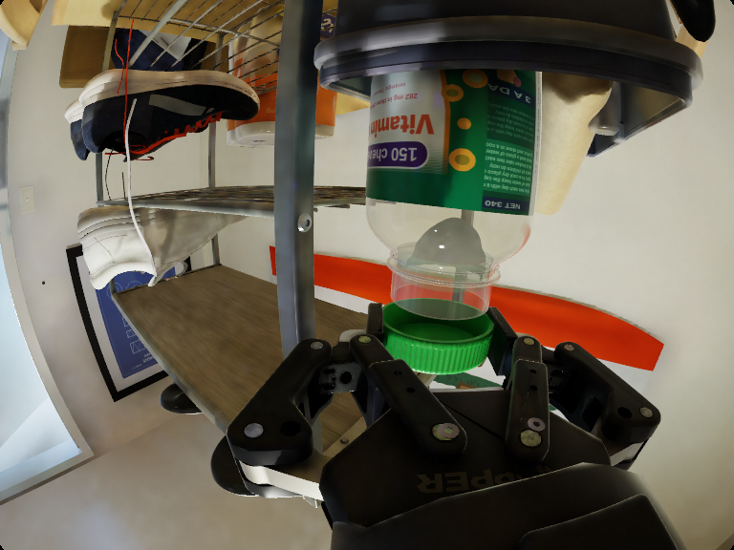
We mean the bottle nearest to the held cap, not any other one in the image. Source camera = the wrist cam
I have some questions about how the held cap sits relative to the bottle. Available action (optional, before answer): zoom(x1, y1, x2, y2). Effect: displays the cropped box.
zoom(360, 230, 530, 400)
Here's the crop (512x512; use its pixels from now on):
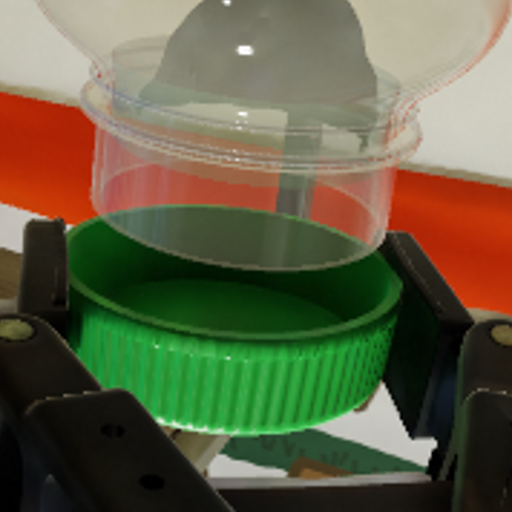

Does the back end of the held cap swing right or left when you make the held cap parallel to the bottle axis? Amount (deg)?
1.4° left

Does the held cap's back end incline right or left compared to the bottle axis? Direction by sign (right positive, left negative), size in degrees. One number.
1.4

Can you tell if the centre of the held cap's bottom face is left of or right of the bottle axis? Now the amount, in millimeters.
0.5 mm left

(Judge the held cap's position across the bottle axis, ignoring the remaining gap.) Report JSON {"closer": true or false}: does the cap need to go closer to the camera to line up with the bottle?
{"closer": false}

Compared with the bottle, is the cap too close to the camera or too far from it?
Too close

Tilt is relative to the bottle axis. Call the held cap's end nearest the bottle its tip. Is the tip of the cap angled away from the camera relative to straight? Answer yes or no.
yes

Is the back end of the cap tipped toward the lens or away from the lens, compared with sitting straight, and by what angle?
Toward the lens, 2.9°
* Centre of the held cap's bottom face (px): (228, 260)
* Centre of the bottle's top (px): (238, 208)
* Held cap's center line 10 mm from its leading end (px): (222, 314)
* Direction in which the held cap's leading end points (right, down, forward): [0.03, -0.97, -0.25]
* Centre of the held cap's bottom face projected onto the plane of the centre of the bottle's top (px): (234, 215)
